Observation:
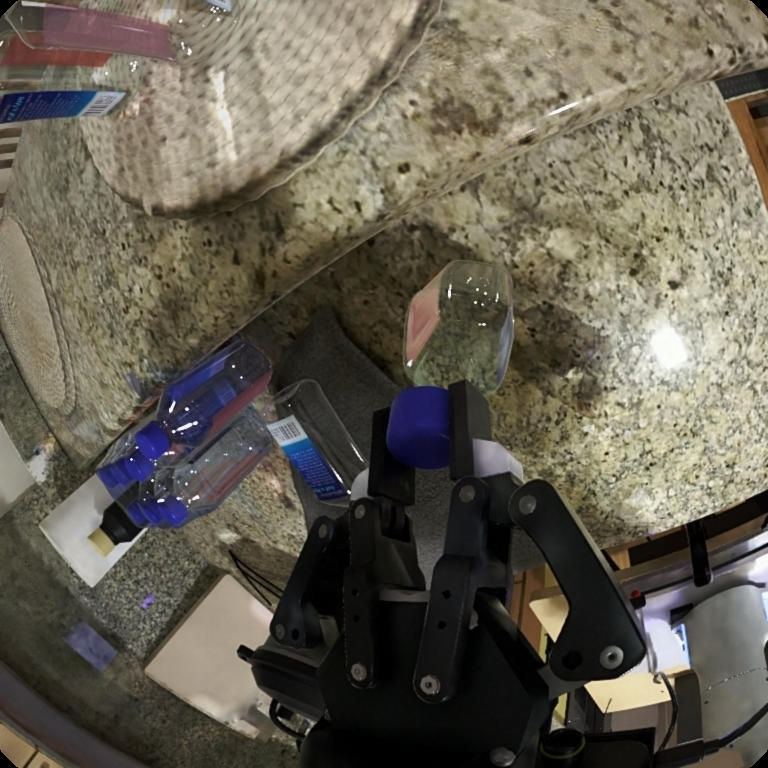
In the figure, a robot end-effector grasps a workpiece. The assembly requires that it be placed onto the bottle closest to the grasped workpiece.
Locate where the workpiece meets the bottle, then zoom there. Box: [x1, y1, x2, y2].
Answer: [360, 320, 500, 460]
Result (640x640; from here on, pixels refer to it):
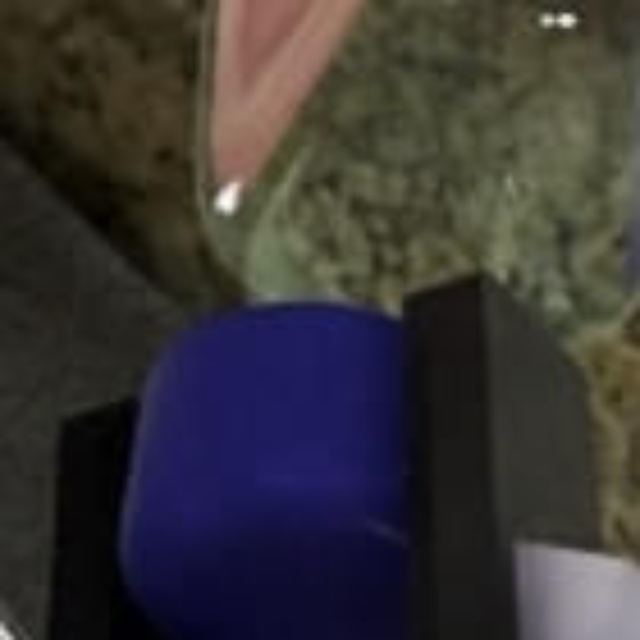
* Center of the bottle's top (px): (370, 288)
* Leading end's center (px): (321, 418)
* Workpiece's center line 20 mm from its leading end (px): (298, 611)
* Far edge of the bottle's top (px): (328, 390)
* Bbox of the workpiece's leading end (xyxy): [146, 297, 499, 520]
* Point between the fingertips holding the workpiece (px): (321, 385)
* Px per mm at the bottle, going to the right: 10.2
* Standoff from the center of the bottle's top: 21.6 mm
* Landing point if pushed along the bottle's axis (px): (367, 305)
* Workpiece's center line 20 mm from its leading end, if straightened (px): (266, 549)

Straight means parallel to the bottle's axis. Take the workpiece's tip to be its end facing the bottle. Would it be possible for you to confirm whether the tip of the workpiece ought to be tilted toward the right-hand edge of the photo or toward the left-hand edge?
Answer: It ought to be tilted toward the right-hand edge.

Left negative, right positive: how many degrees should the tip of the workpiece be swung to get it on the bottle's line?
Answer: 12.6°

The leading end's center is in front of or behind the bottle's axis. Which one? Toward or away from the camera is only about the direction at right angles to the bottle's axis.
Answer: Behind

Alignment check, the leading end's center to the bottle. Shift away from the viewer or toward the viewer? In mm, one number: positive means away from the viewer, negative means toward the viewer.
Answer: -1.9

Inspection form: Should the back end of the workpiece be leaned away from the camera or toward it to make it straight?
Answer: The back end should be leaned 16.8° toward the camera.

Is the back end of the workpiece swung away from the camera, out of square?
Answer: Yes
